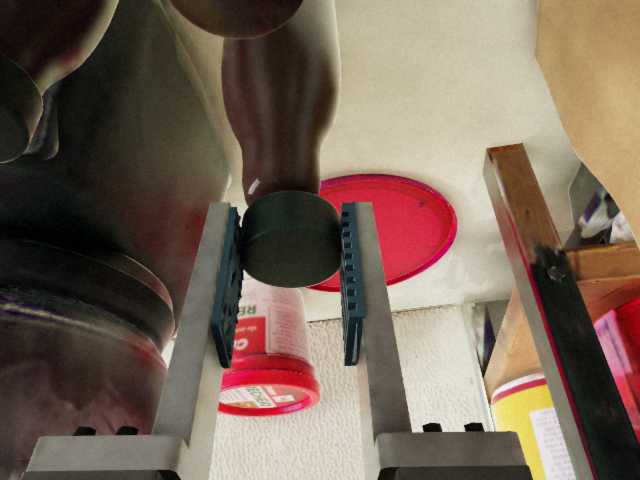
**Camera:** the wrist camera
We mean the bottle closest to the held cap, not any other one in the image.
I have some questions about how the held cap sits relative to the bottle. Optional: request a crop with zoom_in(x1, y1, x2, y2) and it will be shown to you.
zoom_in(190, 140, 360, 310)
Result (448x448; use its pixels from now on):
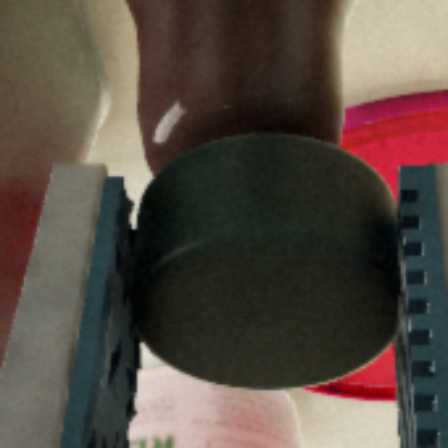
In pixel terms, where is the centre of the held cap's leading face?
(268, 220)
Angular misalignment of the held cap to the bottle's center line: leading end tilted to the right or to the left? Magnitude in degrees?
0°
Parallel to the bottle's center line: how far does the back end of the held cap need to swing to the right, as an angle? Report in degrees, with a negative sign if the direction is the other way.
0
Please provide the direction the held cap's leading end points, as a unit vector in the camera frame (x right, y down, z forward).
[-0.04, -0.79, 0.61]
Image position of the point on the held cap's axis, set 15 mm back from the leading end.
(269, 321)
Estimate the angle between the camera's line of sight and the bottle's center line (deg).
52°
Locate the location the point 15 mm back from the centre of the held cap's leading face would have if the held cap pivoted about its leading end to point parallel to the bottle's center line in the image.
(270, 327)
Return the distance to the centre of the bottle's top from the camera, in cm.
16.1 cm
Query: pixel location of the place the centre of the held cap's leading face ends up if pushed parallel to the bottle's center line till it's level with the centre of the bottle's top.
(267, 151)
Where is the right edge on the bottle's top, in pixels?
(325, 168)
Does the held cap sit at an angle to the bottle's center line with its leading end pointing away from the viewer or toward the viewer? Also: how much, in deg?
Away, 4°
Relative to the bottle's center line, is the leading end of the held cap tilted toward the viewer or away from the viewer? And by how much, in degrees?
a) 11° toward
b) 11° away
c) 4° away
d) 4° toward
c
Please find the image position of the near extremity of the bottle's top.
(240, 114)
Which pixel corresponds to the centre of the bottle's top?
(242, 168)
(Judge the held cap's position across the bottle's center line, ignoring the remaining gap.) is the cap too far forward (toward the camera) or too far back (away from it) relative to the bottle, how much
too far forward, 3.5 mm
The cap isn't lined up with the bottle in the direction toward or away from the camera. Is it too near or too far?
Too near
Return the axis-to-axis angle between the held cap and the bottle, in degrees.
4°
